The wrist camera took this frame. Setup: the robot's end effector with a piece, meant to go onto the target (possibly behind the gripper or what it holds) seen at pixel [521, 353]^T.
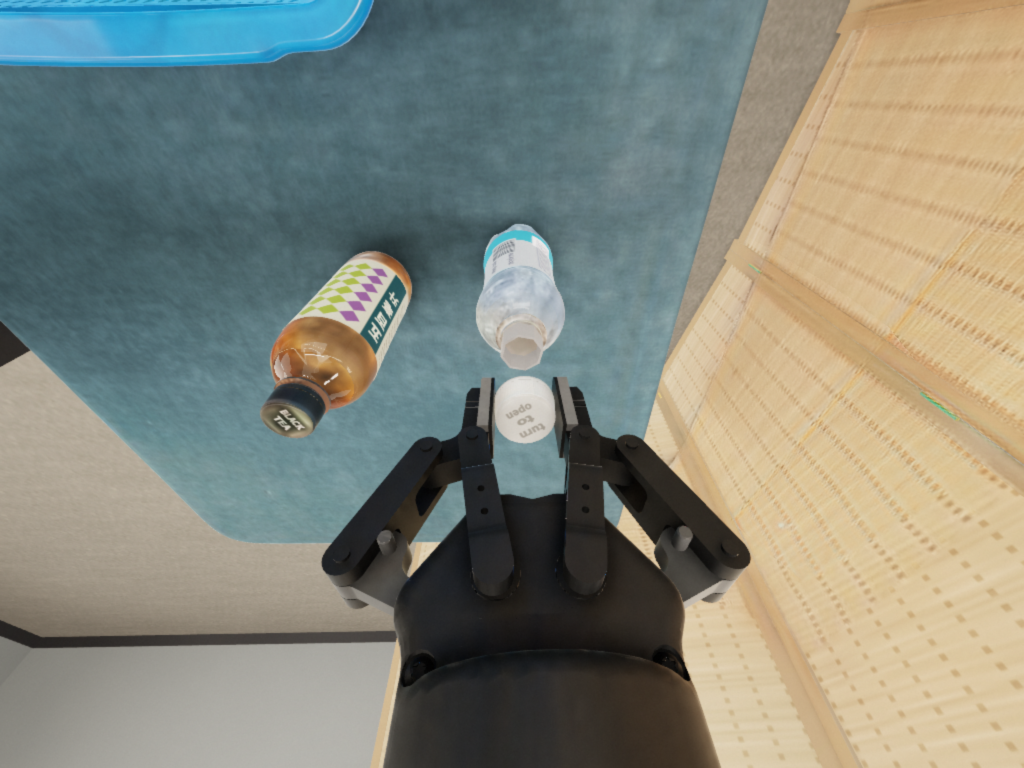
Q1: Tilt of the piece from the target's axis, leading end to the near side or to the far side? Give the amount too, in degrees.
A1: far side, 10°
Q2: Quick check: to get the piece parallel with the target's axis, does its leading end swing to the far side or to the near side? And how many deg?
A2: near side, 10°
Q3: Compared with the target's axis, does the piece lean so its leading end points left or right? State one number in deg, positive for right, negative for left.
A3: -1
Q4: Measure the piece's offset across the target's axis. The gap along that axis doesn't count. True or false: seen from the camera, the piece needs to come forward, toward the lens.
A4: True
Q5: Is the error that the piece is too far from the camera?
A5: Yes
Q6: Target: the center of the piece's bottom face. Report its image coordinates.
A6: [524, 402]
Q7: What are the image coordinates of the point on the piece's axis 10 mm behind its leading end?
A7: [524, 412]
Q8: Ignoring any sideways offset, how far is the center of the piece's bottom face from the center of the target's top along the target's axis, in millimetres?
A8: 36 mm
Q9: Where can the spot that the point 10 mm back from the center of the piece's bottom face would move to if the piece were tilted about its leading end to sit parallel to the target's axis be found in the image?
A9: [524, 415]
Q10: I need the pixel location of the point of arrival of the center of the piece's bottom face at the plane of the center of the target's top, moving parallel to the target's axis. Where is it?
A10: [522, 361]
